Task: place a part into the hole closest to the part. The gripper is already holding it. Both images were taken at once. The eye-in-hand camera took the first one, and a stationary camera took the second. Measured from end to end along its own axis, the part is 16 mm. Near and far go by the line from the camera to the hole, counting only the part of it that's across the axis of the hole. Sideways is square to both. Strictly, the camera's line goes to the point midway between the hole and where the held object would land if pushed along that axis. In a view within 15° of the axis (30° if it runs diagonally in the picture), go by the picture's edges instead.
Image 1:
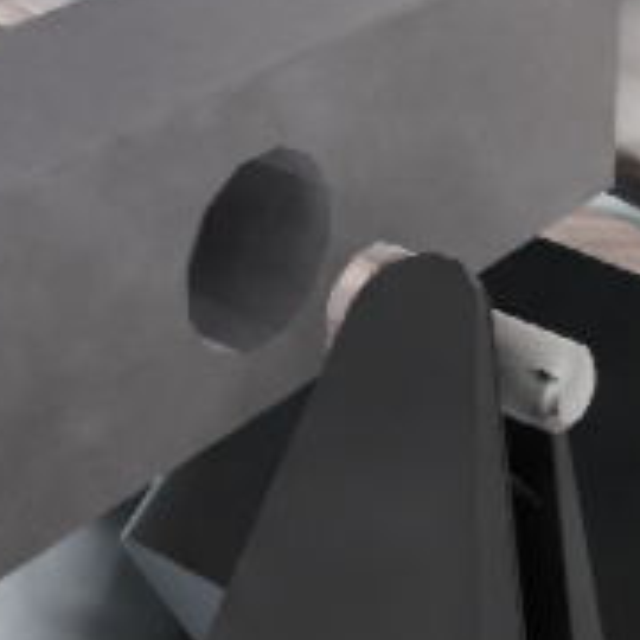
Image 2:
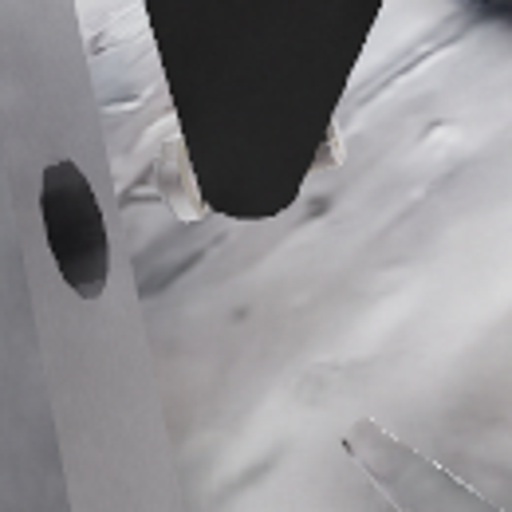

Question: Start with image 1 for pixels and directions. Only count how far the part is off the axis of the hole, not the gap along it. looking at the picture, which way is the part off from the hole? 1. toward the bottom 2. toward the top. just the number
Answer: 1
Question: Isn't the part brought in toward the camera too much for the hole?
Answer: Yes
